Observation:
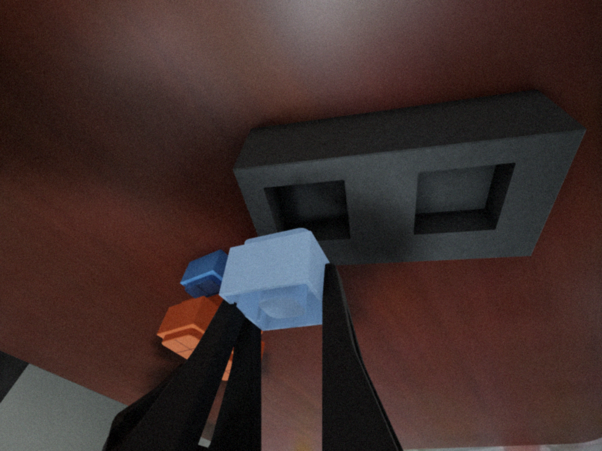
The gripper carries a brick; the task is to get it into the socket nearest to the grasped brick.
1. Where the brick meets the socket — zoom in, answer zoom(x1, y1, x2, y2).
zoom(210, 140, 420, 350)
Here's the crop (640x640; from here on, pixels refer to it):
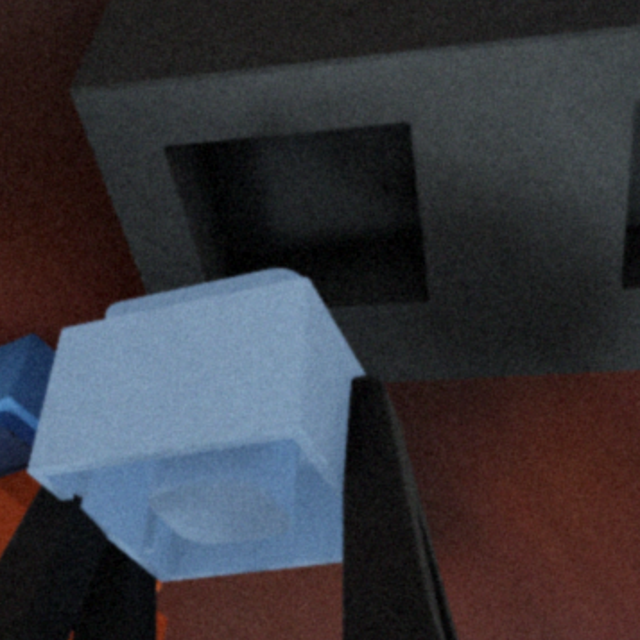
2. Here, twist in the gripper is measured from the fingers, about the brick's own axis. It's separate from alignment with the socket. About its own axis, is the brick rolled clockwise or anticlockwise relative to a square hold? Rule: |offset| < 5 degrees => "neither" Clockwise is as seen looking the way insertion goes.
anticlockwise
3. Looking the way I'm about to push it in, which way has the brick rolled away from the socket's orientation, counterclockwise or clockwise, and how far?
Counterclockwise, 11.1°.
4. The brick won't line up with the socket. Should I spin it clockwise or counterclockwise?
Spin it 11.1° clockwise.
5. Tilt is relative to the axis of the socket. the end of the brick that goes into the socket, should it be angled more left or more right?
right
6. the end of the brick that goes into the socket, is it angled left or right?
left
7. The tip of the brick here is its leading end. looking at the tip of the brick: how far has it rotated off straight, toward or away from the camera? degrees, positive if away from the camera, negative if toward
-7.0°
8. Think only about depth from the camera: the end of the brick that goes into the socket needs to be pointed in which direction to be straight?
Away from the camera
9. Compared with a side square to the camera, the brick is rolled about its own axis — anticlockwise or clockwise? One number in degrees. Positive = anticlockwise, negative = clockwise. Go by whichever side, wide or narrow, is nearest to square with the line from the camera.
27.2
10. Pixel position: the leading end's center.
(237, 343)
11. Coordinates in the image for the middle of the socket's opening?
(303, 228)
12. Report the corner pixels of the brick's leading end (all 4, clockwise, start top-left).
(96, 303), (295, 260), (367, 380), (190, 410)
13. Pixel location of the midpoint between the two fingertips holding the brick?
(243, 408)
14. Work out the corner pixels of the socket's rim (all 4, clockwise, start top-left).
(162, 146), (409, 121), (429, 301), (217, 315)
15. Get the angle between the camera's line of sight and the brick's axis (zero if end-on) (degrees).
55.2 degrees
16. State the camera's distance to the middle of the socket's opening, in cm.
14.2 cm
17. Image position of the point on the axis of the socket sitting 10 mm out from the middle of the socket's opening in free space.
(298, 274)
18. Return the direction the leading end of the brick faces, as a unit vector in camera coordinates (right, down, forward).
[0.05, -0.77, 0.64]
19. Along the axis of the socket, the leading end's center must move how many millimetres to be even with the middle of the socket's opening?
24 mm
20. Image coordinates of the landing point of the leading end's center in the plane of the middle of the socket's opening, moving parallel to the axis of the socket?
(257, 223)
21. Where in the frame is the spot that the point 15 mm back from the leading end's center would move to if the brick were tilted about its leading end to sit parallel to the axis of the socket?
(221, 437)
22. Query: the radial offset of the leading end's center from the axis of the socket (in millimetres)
7 mm
